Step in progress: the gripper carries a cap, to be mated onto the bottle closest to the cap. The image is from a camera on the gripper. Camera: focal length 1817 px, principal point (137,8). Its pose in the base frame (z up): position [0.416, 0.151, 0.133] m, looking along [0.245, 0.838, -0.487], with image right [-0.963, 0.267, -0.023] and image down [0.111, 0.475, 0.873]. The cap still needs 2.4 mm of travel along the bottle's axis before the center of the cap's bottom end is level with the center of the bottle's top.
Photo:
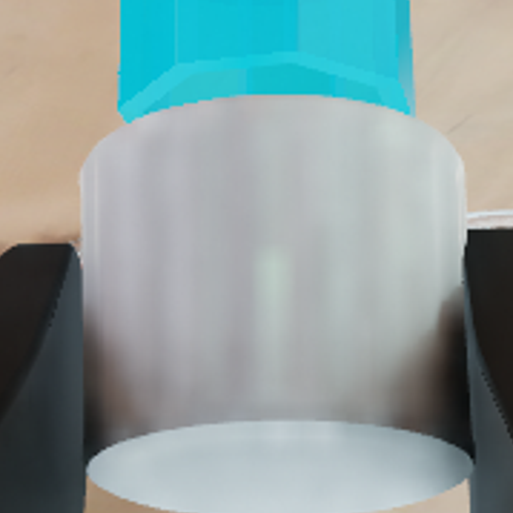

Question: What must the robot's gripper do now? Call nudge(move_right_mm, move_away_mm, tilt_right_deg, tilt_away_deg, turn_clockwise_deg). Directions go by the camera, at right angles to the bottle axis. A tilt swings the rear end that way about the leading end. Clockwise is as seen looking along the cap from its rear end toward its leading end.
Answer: nudge(-0.1, -2.5, -1, -1, 0)
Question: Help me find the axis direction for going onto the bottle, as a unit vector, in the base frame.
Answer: [0.00, 0.00, -1.00]
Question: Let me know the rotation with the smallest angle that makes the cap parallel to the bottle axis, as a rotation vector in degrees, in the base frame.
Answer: [1, 1, 0]
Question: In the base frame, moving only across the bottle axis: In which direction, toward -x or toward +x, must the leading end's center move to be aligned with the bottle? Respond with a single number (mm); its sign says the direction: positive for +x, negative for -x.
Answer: -0.4
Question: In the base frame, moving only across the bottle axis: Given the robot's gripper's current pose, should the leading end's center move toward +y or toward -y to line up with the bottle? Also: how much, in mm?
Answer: -y, 2.5 mm
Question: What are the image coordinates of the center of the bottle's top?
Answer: (267,120)
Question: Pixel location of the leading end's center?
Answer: (270,173)
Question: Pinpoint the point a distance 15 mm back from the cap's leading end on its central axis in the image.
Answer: (277,419)
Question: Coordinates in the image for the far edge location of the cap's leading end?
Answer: (271,242)
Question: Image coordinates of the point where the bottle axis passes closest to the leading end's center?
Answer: (267,156)
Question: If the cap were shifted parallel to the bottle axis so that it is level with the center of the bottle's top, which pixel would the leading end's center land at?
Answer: (269,138)
